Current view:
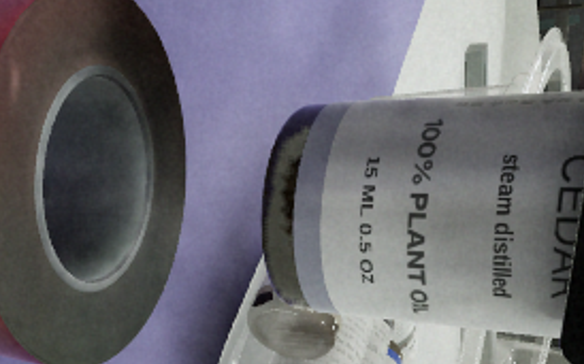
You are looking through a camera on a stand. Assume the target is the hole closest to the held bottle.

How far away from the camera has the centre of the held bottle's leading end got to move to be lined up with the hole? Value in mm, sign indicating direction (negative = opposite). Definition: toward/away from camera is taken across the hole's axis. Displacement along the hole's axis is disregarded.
-0.5
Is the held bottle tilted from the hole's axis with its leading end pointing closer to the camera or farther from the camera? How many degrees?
Farther, 1.3°
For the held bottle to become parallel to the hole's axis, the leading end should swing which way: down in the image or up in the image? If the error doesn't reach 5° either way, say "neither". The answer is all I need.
neither
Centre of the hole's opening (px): x=100, y=180
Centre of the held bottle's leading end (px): x=296, y=207
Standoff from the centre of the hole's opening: 26.6 mm
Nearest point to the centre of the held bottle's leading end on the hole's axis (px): x=296, y=187
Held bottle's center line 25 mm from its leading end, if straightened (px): x=547, y=220
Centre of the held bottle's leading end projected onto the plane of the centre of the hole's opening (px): x=101, y=197
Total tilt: 1.7°
